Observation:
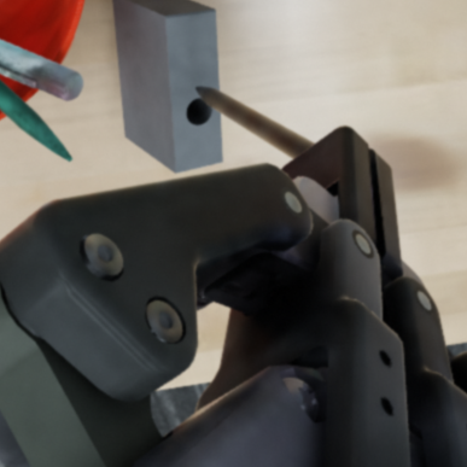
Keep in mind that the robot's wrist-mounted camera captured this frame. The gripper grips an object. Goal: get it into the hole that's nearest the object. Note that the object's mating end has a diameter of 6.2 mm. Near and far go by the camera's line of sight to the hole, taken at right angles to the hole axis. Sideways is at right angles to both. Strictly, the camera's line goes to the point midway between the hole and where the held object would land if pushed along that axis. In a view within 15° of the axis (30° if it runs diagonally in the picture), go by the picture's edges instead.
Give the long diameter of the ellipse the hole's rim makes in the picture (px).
28 px
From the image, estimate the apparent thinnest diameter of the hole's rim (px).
24 px
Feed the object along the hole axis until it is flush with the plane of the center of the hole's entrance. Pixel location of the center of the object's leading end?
[194, 86]
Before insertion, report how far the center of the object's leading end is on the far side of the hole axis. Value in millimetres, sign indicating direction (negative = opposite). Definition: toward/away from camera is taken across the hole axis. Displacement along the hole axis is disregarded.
-7
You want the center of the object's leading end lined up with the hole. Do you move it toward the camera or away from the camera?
Away
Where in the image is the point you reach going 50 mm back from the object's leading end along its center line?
[234, 110]
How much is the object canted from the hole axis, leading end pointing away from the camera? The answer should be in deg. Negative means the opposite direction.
15
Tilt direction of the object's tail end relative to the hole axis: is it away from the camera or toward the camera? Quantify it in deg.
Toward, 15°
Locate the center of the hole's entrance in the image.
[199, 111]
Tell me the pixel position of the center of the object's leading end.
[197, 88]
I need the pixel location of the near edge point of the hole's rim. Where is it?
[188, 105]
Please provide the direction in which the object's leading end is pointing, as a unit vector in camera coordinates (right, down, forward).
[-0.38, -0.21, 0.90]
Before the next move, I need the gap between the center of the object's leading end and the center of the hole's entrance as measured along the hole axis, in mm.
2 mm
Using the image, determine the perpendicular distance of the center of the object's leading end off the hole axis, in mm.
10 mm
